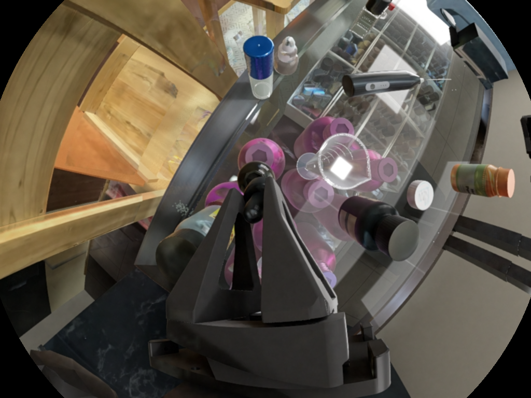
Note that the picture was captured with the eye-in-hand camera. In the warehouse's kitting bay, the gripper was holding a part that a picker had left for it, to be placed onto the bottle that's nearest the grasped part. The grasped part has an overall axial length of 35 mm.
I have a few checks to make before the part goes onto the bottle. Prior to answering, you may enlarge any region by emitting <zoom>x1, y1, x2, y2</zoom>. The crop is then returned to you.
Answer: <zoom>190, 150, 290, 250</zoom>
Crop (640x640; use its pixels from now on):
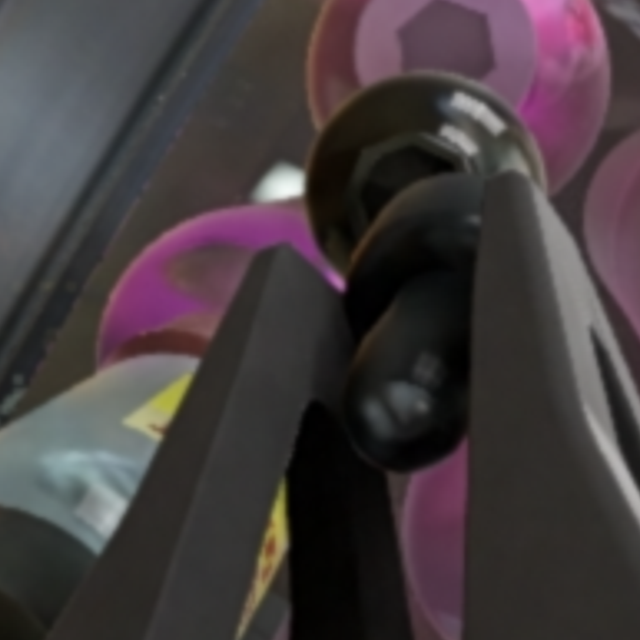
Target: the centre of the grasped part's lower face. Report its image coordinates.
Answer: [469, 265]
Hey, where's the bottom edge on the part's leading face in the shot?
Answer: [476, 357]
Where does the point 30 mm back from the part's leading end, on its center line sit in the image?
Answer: [406, 408]
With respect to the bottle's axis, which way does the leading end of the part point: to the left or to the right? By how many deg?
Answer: right, 9°
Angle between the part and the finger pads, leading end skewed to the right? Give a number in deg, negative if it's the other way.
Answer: 1
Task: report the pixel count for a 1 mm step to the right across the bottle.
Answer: 8.0
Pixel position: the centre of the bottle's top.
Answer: [409, 200]
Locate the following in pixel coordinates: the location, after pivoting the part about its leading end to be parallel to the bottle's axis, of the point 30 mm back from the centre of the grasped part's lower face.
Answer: [459, 300]
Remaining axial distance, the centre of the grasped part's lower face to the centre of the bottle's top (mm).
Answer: Hard to tell from nearly end-on: probably 14 to 31 mm. A side view would help.
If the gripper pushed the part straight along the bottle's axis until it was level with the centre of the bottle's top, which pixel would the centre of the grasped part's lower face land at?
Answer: [475, 248]
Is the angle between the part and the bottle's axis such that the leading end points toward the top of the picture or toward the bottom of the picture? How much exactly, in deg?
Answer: up, 19°
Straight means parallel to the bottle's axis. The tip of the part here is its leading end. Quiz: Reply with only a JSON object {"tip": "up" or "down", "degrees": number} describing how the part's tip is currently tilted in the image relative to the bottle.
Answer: {"tip": "up", "degrees": 19}
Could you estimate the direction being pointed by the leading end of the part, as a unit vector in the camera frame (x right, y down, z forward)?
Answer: [0.17, -0.44, 0.88]
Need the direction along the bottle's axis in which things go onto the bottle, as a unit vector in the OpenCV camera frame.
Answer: [0.02, -0.13, 0.99]
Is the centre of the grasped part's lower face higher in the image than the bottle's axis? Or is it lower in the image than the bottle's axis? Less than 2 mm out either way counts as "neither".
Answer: lower
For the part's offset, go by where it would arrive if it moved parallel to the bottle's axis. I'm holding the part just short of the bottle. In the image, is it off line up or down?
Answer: down
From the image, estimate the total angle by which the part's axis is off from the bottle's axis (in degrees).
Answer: 21°
